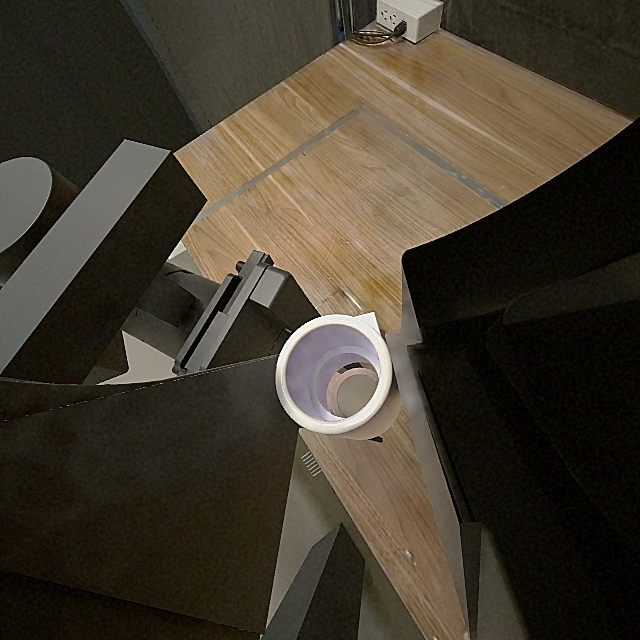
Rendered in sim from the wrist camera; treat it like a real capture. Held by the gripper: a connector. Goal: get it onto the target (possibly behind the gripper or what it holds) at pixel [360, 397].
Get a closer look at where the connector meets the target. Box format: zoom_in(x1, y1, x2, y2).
zoom_in(280, 300, 430, 450)
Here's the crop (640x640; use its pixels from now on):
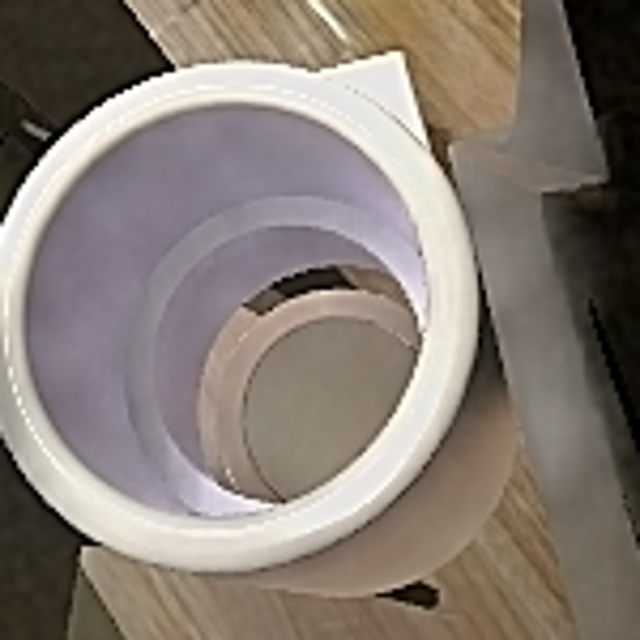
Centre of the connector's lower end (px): (337, 406)
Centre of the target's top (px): (341, 416)
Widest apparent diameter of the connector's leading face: 361 px
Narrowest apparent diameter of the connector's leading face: 350 px
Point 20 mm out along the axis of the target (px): (328, 394)
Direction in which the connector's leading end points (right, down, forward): [0.30, 0.39, 0.87]
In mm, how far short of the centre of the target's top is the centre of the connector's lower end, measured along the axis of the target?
Can't tell exactly when looking along the axis: about 7 to 21 mm. A look from the side would settle it.
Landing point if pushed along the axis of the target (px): (344, 418)
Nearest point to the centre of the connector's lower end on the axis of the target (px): (334, 405)
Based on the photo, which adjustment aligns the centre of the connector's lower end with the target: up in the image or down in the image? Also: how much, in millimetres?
0.2 mm up
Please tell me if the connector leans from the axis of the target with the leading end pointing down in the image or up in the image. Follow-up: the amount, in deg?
3.6° down
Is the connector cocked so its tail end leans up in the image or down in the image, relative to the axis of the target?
Up
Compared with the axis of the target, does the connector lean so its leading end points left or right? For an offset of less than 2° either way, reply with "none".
Right
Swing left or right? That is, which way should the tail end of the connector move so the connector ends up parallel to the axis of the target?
Right
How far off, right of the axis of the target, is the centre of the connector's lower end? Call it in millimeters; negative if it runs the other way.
0.3
